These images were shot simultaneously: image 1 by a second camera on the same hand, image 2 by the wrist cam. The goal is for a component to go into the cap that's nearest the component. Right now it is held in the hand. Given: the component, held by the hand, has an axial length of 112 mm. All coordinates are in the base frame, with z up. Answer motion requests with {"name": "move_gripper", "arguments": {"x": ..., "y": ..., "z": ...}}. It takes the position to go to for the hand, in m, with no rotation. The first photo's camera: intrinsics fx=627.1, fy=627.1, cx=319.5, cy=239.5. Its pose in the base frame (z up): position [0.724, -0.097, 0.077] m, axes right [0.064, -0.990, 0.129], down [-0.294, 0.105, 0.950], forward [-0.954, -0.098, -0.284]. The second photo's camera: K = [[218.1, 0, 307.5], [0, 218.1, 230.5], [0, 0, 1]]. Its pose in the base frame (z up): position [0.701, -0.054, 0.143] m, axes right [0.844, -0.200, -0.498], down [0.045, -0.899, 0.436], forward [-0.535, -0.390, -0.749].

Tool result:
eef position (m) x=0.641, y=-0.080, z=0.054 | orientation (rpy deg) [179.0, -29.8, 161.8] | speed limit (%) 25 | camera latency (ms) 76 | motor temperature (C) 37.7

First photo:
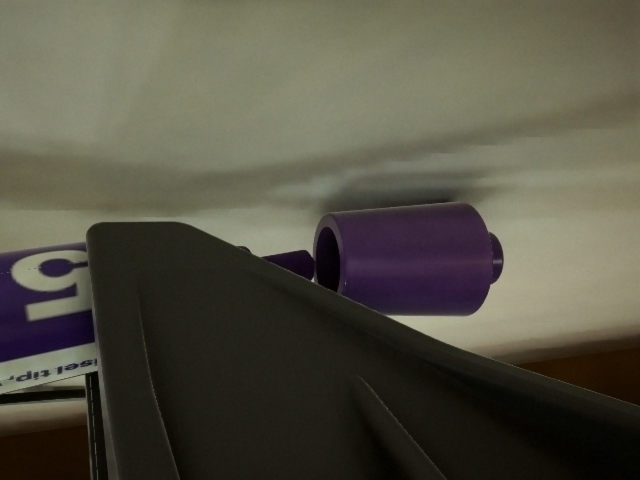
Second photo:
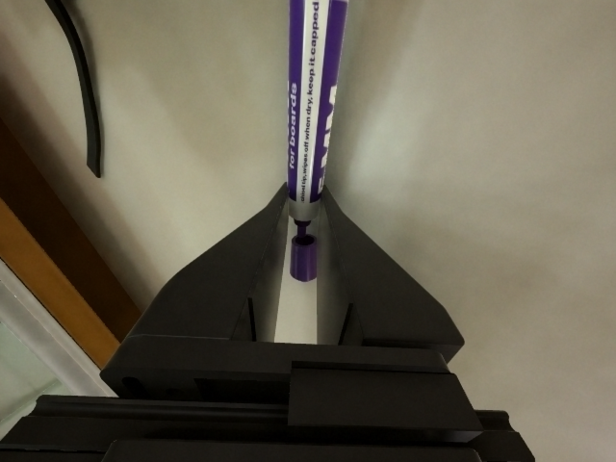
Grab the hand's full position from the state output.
x=0.641, y=-0.080, z=0.054

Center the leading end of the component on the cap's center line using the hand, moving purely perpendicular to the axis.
{"name": "move_gripper", "arguments": {"x": 0.644, "y": -0.081, "z": 0.055}}
